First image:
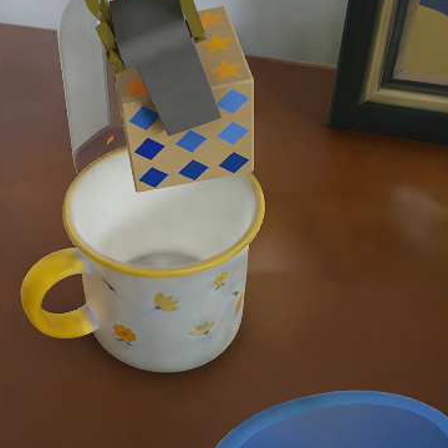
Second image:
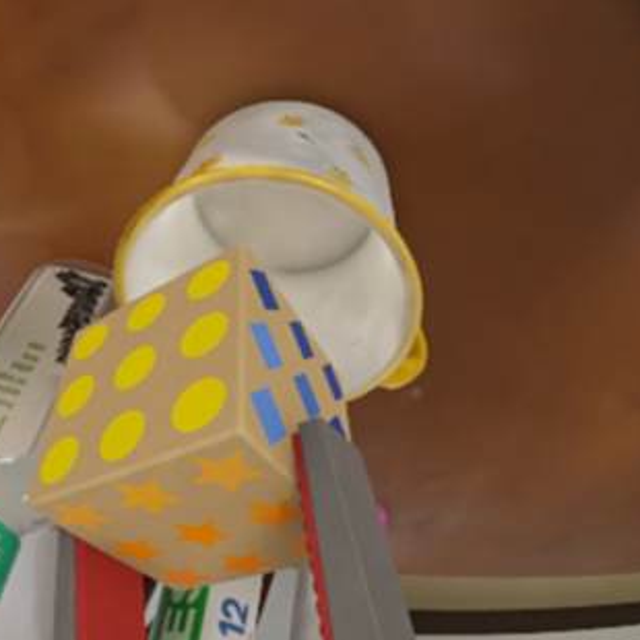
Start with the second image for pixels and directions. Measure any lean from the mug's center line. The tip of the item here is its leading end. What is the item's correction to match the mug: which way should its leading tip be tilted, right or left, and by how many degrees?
Right, 8 degrees
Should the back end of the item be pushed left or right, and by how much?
Left, 8°
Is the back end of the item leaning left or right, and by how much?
Right, 8°
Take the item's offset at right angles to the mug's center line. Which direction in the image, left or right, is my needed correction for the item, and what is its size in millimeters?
Right, 12.4 mm
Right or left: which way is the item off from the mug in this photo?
It's off to the left.
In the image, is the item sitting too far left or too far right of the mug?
Left
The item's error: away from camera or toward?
Toward the camera.
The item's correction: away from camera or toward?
Away from the camera.
